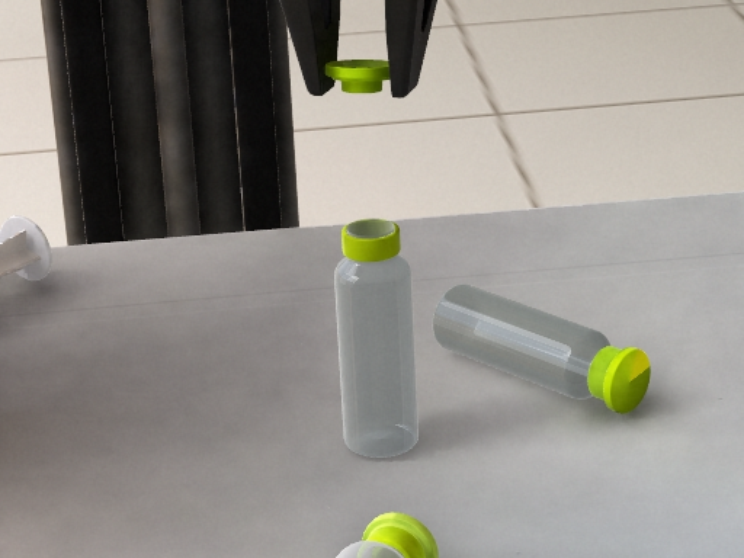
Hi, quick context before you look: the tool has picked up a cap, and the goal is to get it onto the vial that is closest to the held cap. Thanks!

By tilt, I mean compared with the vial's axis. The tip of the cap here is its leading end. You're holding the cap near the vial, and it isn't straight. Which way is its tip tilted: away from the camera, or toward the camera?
toward
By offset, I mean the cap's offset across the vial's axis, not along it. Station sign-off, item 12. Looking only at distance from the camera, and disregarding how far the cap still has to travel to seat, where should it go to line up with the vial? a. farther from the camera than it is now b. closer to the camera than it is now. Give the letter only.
a
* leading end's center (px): (361, 91)
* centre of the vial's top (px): (370, 228)
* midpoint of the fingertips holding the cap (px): (362, 93)
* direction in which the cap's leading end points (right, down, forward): [0.00, 0.98, 0.21]
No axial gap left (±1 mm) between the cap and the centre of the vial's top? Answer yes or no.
no
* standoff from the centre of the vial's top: 36 mm
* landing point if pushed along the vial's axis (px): (368, 233)
